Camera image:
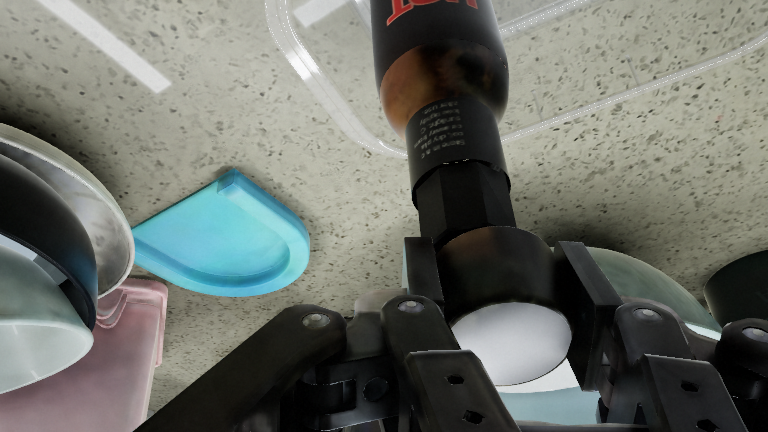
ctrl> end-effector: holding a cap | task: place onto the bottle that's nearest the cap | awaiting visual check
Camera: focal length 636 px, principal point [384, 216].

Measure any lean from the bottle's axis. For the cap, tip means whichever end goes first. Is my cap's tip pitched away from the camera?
Yes.
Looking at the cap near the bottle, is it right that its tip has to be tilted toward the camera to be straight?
Yes
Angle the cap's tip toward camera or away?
toward
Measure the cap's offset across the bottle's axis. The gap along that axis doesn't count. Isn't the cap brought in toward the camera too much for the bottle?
Yes
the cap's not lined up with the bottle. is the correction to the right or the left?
to the left
